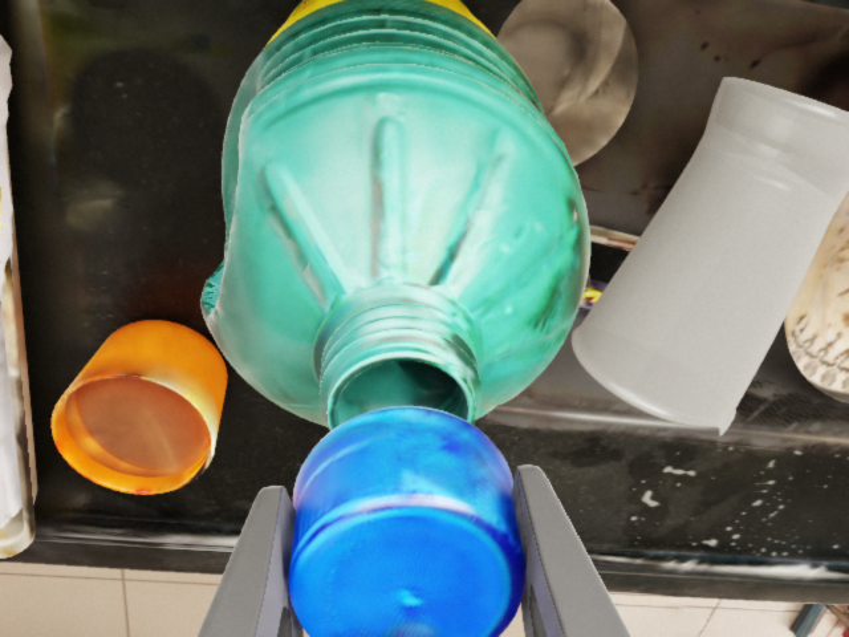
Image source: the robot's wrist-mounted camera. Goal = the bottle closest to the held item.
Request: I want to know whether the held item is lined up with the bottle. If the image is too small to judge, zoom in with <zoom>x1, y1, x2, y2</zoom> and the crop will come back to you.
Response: <zoom>150, 217, 570, 637</zoom>
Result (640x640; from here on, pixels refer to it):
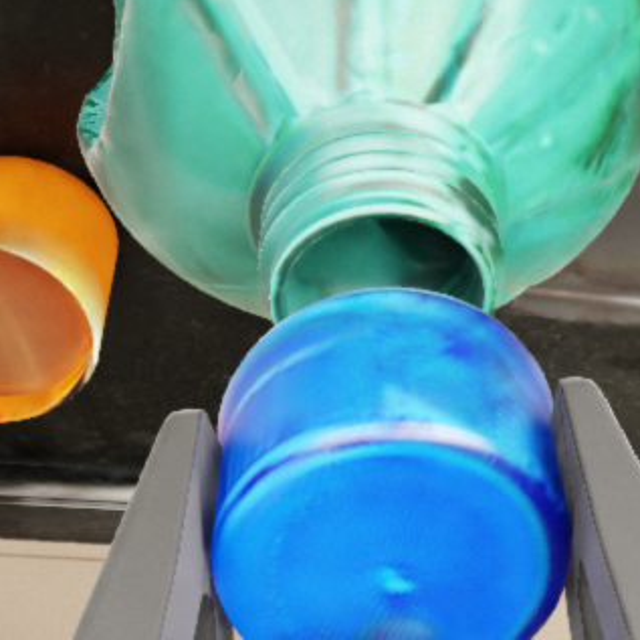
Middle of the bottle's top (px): [384, 304]
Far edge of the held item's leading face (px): [394, 547]
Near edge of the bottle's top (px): [379, 209]
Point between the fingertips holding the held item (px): [385, 416]
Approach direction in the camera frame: [-0.06, -0.52, 0.85]
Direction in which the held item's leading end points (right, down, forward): [-0.06, -0.42, 0.91]
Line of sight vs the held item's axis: 39°
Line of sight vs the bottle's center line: 40°
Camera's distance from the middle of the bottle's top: 12.3 cm
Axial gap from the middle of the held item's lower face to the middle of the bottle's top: 17.3 mm
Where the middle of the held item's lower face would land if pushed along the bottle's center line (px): [381, 316]
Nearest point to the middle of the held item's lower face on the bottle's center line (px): [390, 411]
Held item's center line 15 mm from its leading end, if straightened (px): [393, 544]
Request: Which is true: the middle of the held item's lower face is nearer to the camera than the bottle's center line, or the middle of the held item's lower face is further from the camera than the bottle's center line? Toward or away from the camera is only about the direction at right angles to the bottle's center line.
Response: Further
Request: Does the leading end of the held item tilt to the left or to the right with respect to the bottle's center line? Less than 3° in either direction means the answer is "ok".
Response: ok
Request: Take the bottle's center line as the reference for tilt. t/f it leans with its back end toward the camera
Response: true
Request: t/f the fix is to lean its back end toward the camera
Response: false
